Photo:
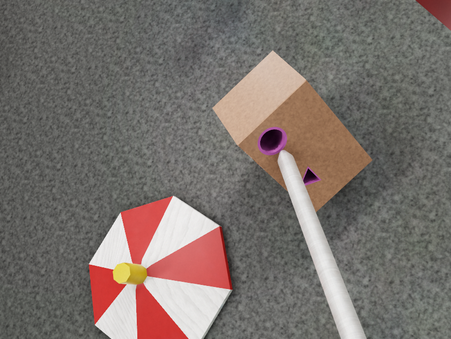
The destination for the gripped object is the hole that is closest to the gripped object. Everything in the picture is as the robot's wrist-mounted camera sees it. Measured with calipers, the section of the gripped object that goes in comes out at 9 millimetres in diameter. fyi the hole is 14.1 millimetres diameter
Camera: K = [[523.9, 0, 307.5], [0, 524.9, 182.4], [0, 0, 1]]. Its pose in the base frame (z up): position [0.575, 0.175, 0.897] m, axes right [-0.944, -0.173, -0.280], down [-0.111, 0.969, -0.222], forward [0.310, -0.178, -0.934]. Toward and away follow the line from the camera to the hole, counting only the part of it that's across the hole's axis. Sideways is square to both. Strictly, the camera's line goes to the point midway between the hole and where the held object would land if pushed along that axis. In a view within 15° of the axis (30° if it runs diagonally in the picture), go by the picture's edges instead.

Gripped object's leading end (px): [282, 152]
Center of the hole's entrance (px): [272, 141]
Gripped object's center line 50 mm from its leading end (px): [305, 213]
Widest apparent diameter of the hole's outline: 26 px
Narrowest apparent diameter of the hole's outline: 22 px
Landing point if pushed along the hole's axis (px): [281, 150]
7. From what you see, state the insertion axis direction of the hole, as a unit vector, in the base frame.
[0.67, -0.55, -0.49]
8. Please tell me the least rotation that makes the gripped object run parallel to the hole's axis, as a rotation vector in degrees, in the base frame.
[4, -4, 9]
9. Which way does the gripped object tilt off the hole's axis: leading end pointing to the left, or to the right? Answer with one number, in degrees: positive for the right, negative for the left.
11
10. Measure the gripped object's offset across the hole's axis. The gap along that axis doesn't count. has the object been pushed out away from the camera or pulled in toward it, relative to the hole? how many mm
pushed out away from the camera, 8.7 mm
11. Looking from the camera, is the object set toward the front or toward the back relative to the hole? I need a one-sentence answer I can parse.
It is set toward the back.
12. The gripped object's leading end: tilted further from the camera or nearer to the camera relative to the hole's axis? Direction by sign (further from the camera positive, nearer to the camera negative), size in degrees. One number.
0
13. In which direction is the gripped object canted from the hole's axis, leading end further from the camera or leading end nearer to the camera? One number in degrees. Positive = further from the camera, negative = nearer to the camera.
0
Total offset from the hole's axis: 8.7 mm
